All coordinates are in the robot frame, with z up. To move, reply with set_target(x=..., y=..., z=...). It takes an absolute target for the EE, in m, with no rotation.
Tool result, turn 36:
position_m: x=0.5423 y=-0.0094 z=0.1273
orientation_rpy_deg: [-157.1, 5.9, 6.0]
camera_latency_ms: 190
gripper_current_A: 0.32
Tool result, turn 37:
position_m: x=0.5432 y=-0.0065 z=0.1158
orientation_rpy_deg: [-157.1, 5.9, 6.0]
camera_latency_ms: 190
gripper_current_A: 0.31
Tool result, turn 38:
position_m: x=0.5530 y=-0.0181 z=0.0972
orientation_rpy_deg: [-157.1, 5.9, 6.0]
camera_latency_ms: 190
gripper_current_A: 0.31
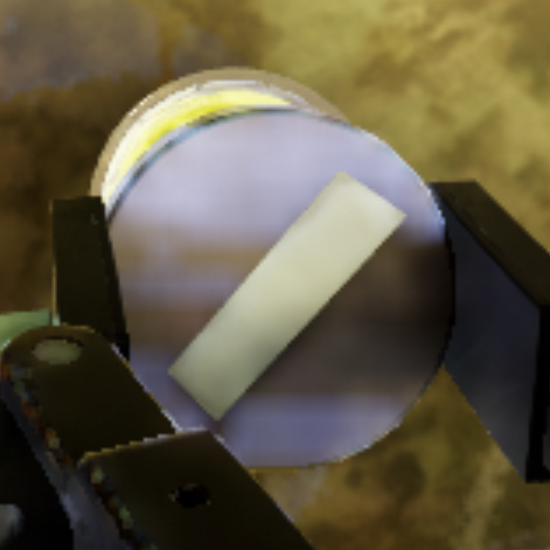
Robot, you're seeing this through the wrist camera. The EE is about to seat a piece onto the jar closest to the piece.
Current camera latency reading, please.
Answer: 190 ms
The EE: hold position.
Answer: set_target(x=0.5530, y=-0.0181, z=0.0972)
